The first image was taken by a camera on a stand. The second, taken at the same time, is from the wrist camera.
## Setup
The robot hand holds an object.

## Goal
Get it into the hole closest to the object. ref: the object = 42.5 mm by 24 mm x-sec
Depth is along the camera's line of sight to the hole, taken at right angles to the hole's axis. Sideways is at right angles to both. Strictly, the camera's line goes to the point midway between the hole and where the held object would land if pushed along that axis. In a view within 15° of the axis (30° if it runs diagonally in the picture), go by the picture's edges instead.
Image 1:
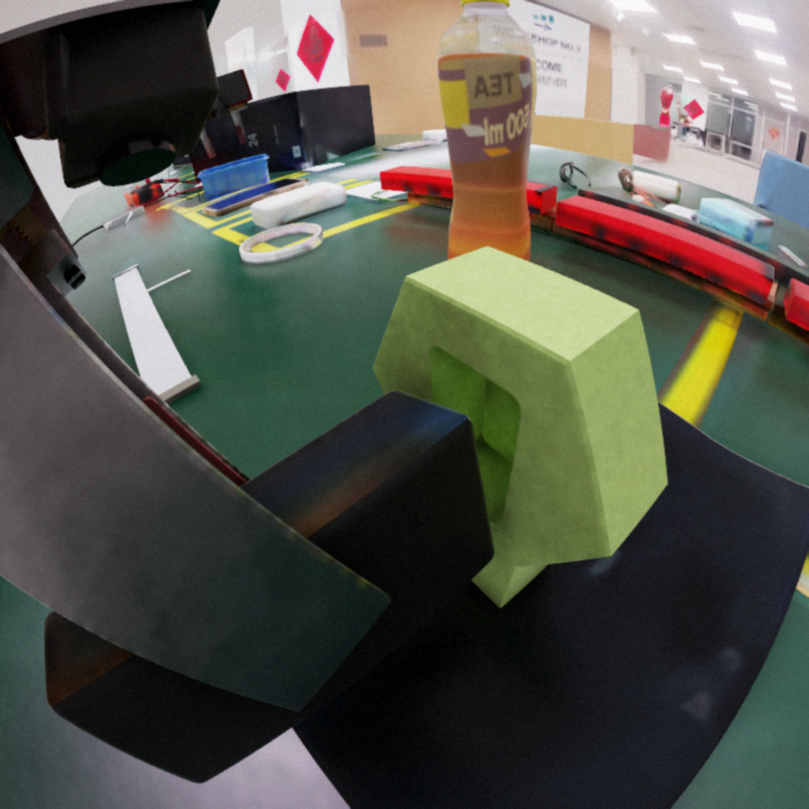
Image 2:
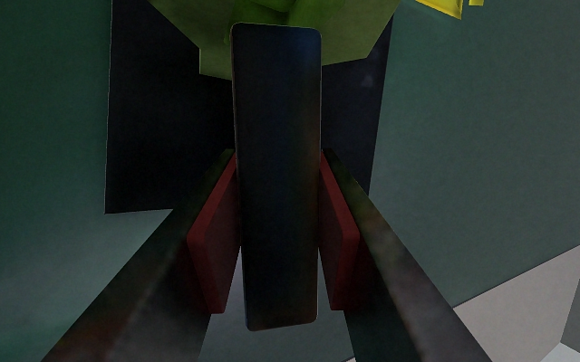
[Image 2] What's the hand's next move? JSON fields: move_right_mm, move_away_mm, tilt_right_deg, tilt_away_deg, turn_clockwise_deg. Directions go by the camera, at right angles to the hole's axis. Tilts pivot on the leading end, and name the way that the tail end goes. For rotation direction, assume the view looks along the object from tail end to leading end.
{"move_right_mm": -0.2, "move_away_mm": -4.1, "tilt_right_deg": -5, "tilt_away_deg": -1, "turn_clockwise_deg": 15}

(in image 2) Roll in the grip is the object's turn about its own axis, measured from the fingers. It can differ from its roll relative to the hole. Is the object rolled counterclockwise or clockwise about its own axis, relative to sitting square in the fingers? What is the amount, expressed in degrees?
clockwise, 8°
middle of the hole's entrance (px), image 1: [469, 445]
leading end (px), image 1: [450, 475]
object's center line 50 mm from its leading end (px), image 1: [264, 617]
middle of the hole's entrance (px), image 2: [272, 26]
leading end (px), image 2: [271, 55]
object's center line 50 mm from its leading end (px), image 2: [274, 197]
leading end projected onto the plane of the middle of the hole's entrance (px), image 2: [273, 33]
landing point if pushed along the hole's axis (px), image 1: [473, 459]

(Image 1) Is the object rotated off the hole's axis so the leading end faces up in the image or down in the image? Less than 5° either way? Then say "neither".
neither

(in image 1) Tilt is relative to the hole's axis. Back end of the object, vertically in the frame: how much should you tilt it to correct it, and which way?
4°, up
